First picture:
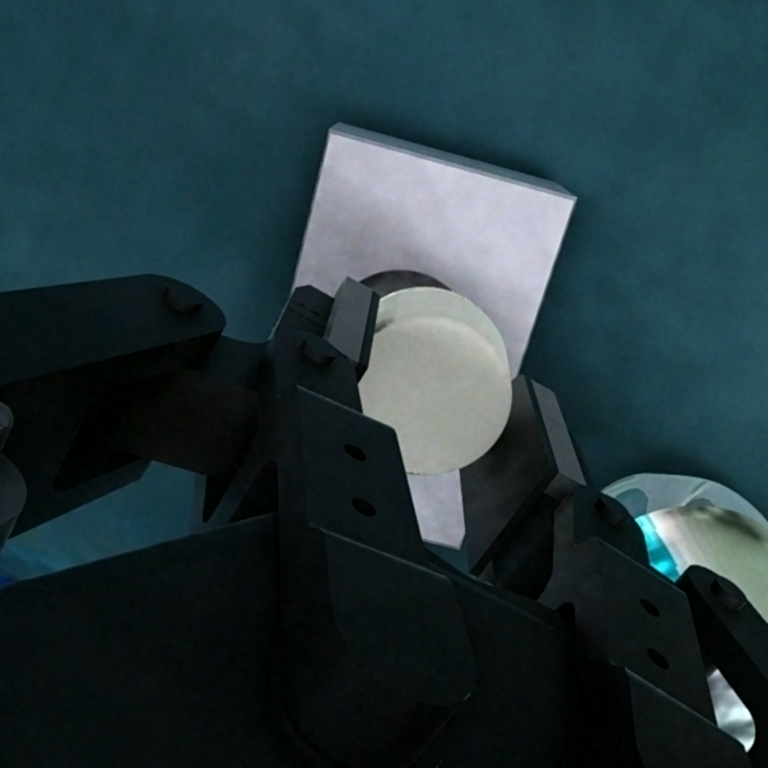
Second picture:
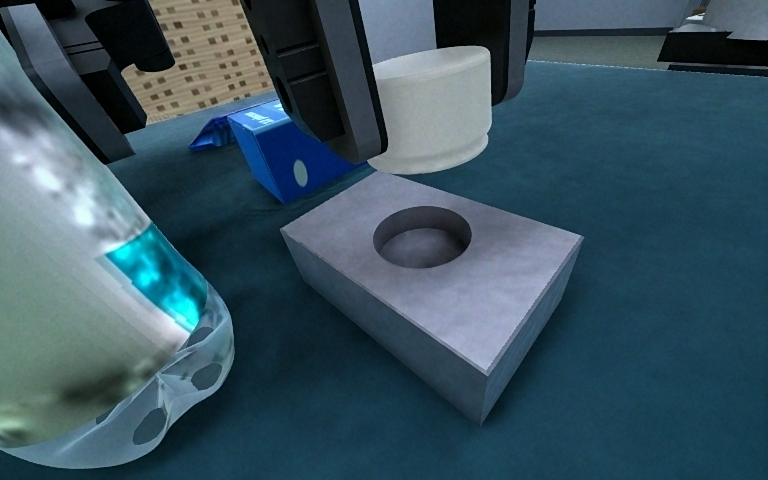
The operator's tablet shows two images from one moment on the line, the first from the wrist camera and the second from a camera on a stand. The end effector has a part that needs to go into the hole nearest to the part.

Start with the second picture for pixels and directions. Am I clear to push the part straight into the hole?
No. Tilt the part's rear end 3° right, pivoting on its leading end. Shift the part 3.0 mm left and 6.6 mm away from the camera. Then guide it straight in.
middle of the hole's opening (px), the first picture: (399, 341)
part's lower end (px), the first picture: (423, 361)
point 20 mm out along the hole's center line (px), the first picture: (399, 368)
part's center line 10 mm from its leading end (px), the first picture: (424, 381)
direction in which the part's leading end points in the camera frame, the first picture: [0.03, -0.38, 0.93]
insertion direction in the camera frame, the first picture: [0.02, -0.33, 0.95]
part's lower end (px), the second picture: (425, 147)
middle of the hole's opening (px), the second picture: (420, 233)
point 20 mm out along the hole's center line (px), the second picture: (416, 181)
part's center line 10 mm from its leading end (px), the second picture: (420, 105)
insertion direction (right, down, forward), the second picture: [0.15, 0.76, 0.63]
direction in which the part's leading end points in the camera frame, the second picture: [0.19, 0.77, 0.60]
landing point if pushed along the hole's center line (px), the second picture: (431, 245)
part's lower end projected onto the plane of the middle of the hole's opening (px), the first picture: (420, 317)
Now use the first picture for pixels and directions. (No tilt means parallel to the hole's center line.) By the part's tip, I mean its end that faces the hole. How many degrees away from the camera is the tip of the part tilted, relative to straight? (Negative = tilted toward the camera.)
-3°
